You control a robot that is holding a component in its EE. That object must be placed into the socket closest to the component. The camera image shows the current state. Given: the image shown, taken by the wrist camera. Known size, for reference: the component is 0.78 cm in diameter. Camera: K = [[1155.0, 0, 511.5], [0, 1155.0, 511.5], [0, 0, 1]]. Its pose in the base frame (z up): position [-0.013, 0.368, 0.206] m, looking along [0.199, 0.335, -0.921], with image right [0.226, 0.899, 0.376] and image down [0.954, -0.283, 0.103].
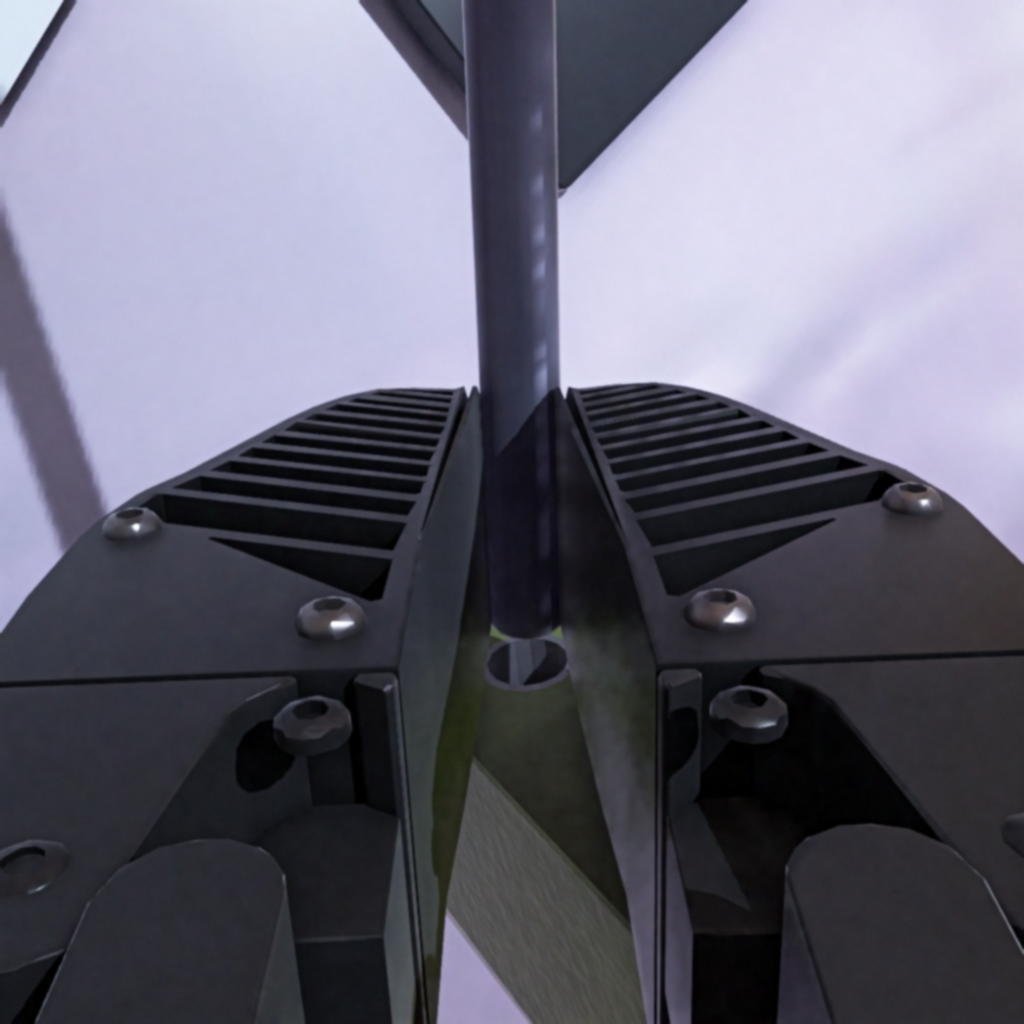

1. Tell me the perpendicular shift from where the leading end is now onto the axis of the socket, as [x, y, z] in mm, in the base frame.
[-1.2, 1.3, -4.1]
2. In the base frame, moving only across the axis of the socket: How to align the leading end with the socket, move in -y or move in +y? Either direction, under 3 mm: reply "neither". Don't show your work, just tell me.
neither
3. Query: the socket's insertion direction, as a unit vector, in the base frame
[0.96, 0.00, -0.29]
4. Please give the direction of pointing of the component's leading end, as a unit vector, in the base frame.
[0.96, -0.09, -0.27]
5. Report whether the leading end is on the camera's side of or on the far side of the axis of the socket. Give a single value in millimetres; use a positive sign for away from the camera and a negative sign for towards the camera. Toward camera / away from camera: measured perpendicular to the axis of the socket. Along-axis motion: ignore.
-4.5
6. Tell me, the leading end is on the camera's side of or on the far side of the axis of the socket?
Camera's side
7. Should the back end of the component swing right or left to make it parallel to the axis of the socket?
Left
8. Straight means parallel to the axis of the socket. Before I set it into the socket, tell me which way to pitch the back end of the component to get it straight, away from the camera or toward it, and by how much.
Toward the camera by 3°
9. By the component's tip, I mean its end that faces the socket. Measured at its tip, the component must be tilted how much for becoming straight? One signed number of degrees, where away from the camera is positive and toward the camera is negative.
+3°
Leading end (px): (526, 624)
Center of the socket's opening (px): (527, 661)
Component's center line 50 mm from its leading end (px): (512, 140)
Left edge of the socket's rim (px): (487, 666)
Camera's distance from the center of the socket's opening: 13.3 cm
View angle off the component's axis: 60 deg
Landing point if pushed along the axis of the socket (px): (534, 683)
